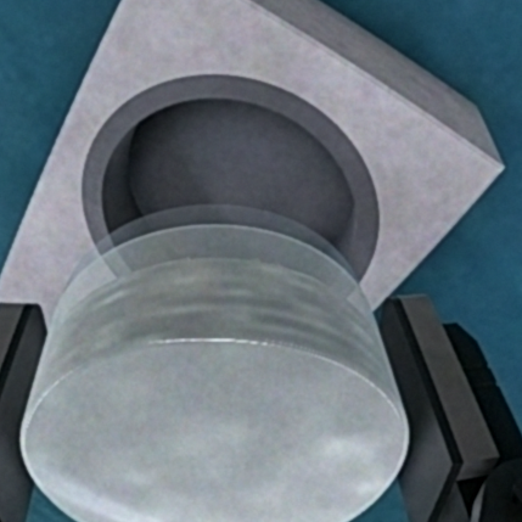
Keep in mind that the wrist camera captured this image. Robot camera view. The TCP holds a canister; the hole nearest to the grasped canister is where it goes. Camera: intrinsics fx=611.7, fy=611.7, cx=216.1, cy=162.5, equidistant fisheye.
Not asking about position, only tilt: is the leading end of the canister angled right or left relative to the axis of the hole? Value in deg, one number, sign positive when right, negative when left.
-13
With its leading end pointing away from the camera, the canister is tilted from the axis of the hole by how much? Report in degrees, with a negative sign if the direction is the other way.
+3
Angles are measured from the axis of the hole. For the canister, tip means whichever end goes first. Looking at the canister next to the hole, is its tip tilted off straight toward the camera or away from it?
Its tip is tilted off away from the camera.
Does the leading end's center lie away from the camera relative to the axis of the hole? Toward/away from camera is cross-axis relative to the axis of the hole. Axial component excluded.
Yes
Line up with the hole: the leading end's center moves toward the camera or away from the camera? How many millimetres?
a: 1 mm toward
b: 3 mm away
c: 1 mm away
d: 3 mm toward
d
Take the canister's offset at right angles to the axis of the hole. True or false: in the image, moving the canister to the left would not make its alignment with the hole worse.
True
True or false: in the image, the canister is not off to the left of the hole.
True
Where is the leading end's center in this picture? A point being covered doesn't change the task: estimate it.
(213, 335)
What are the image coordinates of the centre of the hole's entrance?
(224, 221)
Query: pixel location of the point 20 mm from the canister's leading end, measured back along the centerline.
(214, 420)
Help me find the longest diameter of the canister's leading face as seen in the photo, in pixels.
305
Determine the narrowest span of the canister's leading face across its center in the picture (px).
224
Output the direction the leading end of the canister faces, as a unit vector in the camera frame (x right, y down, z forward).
[-0.01, -0.45, 0.89]
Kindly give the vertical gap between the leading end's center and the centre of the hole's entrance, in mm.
32
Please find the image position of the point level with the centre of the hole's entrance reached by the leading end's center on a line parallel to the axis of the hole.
(243, 240)
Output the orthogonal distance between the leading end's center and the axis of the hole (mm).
6
